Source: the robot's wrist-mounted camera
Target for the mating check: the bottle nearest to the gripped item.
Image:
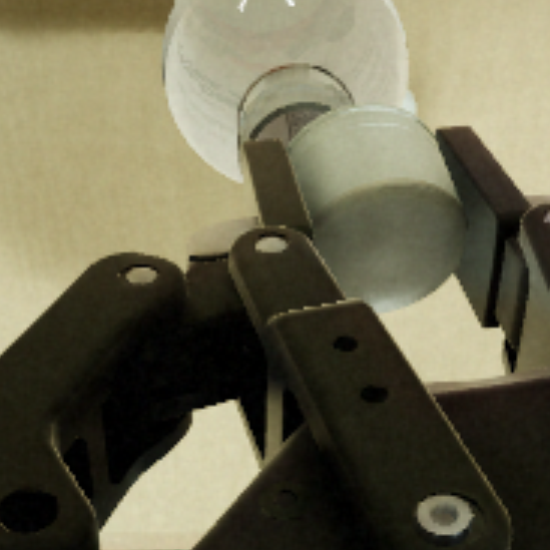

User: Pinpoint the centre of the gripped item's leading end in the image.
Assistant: (358, 172)
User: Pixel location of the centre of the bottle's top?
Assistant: (304, 160)
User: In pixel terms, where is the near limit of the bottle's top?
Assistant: (289, 103)
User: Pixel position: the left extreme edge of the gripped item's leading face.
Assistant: (277, 195)
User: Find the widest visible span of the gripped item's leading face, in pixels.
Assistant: 168 px
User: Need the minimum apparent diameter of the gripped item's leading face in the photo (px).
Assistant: 130 px
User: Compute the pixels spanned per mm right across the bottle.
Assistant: 5.0
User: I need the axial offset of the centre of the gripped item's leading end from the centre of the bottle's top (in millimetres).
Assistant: 10 mm
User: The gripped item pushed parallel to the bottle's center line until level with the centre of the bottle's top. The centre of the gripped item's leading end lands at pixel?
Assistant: (351, 152)
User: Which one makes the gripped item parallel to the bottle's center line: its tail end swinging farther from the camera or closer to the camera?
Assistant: closer
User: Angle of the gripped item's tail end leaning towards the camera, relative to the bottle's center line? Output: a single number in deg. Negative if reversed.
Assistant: -13
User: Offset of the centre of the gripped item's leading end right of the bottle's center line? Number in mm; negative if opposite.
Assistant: +10
